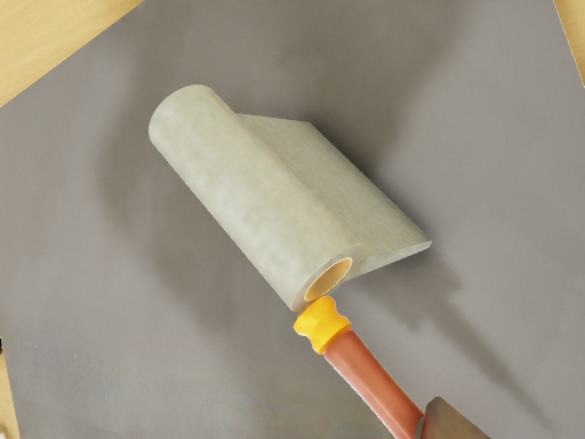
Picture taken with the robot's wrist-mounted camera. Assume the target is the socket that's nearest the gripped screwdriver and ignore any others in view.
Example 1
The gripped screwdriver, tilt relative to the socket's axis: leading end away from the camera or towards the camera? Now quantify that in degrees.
Towards, 2 degrees
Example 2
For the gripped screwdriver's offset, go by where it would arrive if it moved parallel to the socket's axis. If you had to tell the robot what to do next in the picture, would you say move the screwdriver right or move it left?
I'd say move it right.
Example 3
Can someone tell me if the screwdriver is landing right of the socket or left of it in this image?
It's landing left of it.
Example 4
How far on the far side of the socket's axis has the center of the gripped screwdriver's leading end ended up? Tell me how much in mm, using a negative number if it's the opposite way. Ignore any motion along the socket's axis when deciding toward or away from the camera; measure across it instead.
4.6
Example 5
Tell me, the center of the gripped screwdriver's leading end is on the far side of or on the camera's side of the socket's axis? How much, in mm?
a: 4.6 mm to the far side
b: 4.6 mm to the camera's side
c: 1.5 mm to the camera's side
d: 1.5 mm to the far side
a
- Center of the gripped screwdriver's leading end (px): [310, 310]
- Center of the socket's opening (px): [328, 279]
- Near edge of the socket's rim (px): [323, 272]
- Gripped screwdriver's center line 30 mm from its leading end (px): [399, 413]
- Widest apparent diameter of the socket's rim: 58 px
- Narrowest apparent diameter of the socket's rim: 16 px
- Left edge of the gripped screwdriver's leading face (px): [292, 326]
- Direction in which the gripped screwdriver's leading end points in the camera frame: [-0.63, -0.68, 0.37]
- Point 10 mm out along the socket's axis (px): [357, 312]
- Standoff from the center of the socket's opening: 1.4 mm
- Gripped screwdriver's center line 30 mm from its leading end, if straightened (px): [398, 414]
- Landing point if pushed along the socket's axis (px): [307, 306]
